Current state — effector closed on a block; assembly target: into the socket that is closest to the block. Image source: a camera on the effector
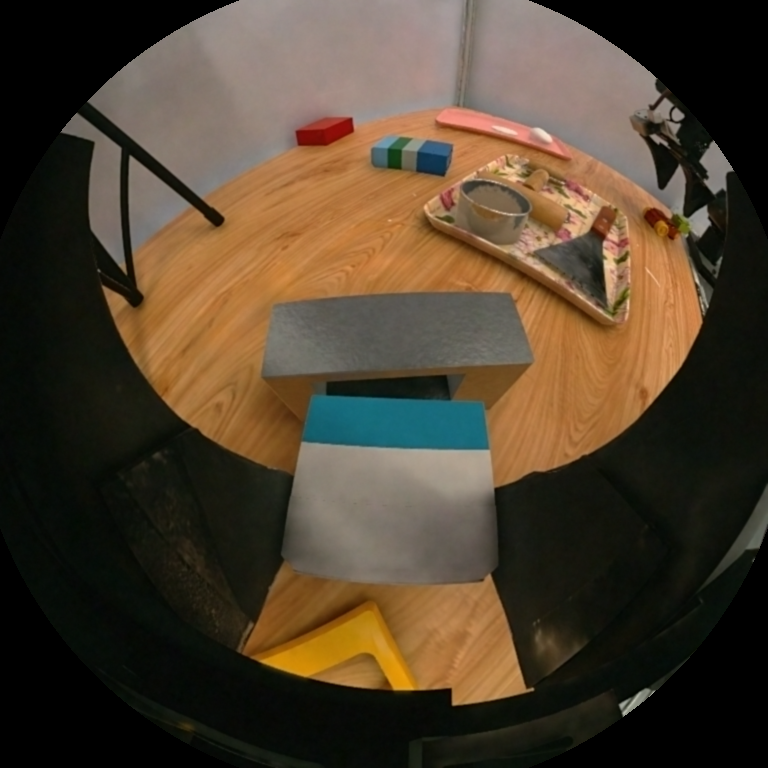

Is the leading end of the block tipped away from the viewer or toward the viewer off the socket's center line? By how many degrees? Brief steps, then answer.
If it were straight, the block would be seen about 73° from end-on
It's seen about 61° from end-on
Its rear end leans 73 - 61 = 12° toward the viewer, so its leading end points away from the viewer
Answer: Away, 12°
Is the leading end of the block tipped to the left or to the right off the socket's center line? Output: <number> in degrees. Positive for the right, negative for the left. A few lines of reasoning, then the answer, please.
Leading end at x=396, y=420
50 mm back along its center line: x=390, y=547
If it were straight, that would be at x=405, y=545
The difference has a component of 14.7 px to the left
At about 2.82 px/mm, that's 14.7 / 2.82 = 5.2 mm
Its rear end leans asin(5.2 / 50) = 6° that way, so its leading end points to the right
Answer: 6
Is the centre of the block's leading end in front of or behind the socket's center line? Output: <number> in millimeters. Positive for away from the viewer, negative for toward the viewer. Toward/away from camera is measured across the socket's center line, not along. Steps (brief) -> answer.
Leading end at x=396, y=420, socket at x=388, y=393
Gap along the axis ≈ 16.2 mm
Pushed straight in, it lands at x=393, y=383
Its miss has a component of 9.1 px toward the viewer
Scale that way ≈ 0.88 px/mm
Offset = 9.1 / 0.88 = 10.3 mm
Answer: -10.3
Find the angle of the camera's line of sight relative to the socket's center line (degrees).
68°
